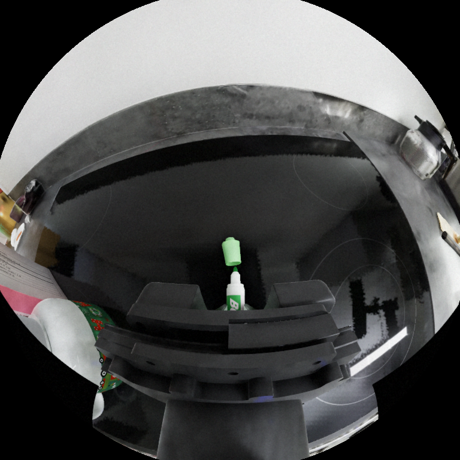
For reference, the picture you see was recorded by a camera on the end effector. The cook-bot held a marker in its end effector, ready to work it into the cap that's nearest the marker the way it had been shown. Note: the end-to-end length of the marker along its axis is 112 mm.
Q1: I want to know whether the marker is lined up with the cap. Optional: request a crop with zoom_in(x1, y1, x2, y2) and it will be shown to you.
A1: zoom_in(180, 220, 280, 320)
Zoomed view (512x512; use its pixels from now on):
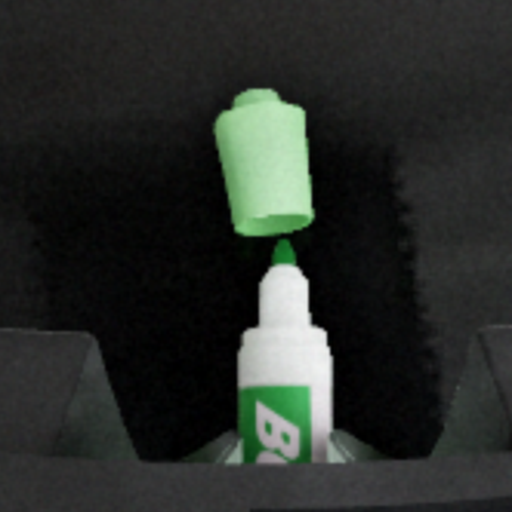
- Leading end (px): (283, 239)
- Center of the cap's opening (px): (273, 224)
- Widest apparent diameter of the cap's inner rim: 71 px
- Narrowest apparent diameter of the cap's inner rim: 19 px
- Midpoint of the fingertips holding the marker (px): (281, 447)
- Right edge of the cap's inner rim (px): (309, 219)
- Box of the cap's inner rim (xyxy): [238, 213, 309, 235]
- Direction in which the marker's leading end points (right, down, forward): [0.00, -0.87, 0.49]
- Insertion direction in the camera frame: [-0.13, -0.88, 0.46]
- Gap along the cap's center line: 2.9 mm
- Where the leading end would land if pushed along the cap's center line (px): (281, 225)
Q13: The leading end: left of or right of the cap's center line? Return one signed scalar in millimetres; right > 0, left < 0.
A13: 1.5
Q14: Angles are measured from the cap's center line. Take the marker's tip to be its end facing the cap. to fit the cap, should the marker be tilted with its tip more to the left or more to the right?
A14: left
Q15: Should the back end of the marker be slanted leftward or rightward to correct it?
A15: It should be slanted rightward.
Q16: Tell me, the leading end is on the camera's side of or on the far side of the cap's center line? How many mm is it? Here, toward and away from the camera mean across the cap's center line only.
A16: Hard to tell from this view: probably between 3.0 mm to the camera's side and 7.0 mm to the far side. I'd look again from closer, or from another side.
